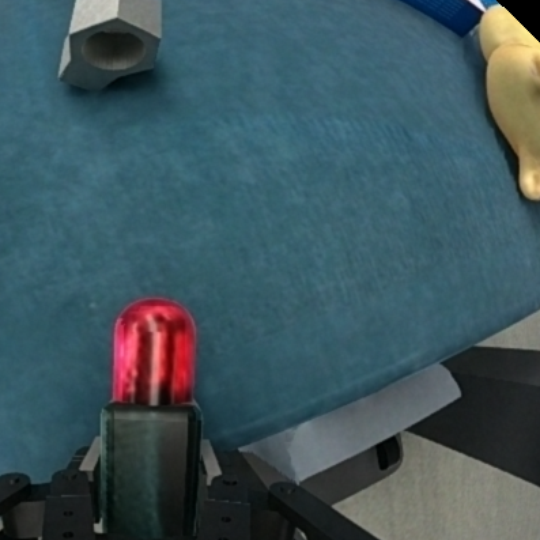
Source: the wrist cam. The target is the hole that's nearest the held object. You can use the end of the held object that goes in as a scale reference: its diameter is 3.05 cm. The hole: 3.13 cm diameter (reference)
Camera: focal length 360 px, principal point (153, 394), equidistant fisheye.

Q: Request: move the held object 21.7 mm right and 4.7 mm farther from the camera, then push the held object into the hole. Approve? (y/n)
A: No. That move goes the wrong way. Move the held object 21.7 mm left and 4.7 mm farther from the camera. Then push it straight in.
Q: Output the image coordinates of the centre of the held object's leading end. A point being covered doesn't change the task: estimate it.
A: (156, 299)
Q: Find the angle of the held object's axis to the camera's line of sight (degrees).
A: 82
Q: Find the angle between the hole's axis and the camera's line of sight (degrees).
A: 44
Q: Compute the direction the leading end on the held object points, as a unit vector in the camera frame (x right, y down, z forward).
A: [0.03, -0.99, -0.13]
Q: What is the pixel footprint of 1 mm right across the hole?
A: 2.0
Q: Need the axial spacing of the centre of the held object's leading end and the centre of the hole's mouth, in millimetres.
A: 131.9
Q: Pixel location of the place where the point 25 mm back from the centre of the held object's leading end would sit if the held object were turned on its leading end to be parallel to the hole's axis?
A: (155, 364)
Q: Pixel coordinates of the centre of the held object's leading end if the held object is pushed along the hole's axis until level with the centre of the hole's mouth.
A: (158, 45)
